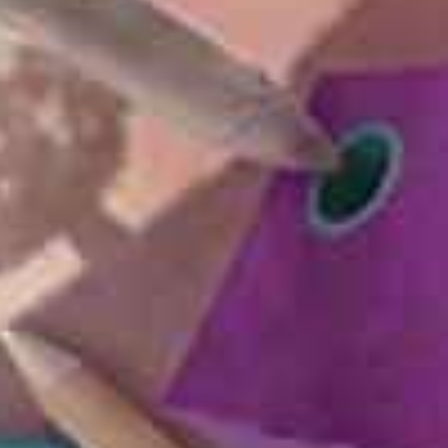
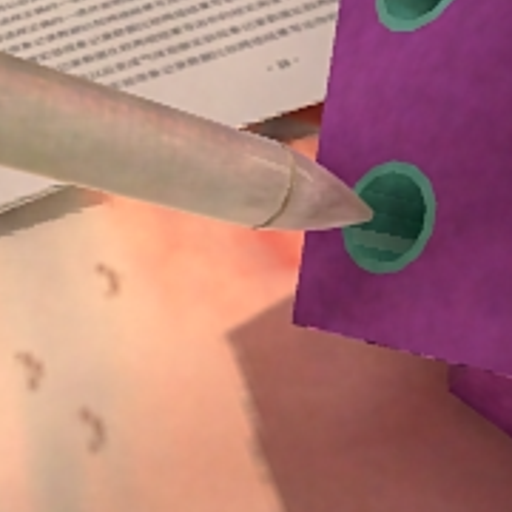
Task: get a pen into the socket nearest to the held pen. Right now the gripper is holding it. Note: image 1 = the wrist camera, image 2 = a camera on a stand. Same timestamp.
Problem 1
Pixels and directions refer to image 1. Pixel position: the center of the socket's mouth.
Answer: [354, 177]
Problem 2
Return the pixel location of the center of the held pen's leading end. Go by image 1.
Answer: [338, 166]
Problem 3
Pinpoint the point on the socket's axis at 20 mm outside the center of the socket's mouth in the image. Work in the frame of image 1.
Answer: [234, 96]
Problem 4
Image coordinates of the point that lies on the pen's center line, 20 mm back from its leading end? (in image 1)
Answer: [215, 94]
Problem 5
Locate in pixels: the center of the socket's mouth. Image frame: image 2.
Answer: [385, 217]
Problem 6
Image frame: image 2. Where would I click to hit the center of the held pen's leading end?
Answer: [368, 215]
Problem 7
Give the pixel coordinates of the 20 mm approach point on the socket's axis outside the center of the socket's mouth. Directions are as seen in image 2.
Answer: [256, 188]
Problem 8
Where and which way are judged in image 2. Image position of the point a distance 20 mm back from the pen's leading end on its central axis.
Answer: [244, 179]
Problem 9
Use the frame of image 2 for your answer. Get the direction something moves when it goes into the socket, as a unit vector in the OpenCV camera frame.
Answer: [0.91, 0.16, 0.38]
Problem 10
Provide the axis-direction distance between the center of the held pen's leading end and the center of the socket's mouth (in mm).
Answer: 2.6
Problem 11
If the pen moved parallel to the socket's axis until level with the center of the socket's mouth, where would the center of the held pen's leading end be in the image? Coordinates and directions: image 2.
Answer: [384, 218]
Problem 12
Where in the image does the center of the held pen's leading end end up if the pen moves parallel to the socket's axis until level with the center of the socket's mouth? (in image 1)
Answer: [353, 177]
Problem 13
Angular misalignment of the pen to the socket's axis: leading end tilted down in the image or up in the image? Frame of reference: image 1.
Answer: up
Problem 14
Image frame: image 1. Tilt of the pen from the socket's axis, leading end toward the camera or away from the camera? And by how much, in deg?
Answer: 3 degrees away
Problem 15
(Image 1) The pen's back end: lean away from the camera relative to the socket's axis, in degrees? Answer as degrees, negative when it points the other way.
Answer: -3
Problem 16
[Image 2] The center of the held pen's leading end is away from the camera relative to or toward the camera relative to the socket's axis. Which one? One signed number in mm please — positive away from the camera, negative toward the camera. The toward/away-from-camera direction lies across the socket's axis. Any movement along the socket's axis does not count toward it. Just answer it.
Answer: 0.1
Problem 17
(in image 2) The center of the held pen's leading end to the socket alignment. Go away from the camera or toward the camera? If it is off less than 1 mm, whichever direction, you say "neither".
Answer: neither
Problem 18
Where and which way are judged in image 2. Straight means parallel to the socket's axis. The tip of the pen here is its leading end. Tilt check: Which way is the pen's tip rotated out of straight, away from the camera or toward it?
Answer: The tip is rotated 4° away from the camera.
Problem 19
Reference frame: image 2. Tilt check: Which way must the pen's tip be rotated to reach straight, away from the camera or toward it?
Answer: The tip must be rotated 4° toward the camera.
